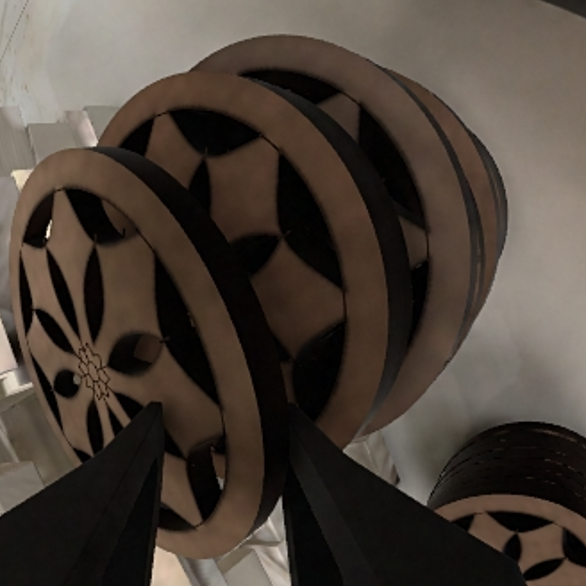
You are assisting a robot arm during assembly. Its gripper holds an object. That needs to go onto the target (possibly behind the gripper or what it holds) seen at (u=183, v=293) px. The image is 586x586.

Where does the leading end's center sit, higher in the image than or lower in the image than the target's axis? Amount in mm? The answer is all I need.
lower, 14.2 mm
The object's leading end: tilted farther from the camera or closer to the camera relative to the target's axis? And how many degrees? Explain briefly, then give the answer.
If it were straight, the object would be seen about 61° from end-on
It's seen about 62° from end-on
Its rear end leans 62 - 61 = 1° farther from the camera, so its leading end points closer to the camera
Answer: closer, 1°
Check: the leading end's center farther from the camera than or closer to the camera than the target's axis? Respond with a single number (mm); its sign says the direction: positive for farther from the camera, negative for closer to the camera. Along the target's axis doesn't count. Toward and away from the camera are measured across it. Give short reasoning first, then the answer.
Leading end at [118, 362], target at [183, 293]
Gap along the axis ≈ 19.3 mm
Pushed straight on, it lands at [163, 345]
Its miss has a component of 36.0 px farther from the camera
Scale that way ≈ 1.81 px/mm
Offset = 36.0 / 1.81 = 19.9 mm
Answer: 19.9
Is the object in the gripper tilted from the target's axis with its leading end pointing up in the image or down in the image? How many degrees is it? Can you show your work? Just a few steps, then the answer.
Leading end at [118, 362]
10 mm back along its center line: [92, 372]
If it were straight, that would be at [92, 371]
The difference has a component of 0.7 px down in the image
At about 3.19 px/mm, that's 0.7 / 3.19 = 0.2 mm
Its rear end leans asin(0.2 / 10) = 1° that way, so its leading end points up in the image
Answer: up, 1°
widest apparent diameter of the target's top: 424 px
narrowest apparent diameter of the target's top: 296 px
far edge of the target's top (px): [92, 330]
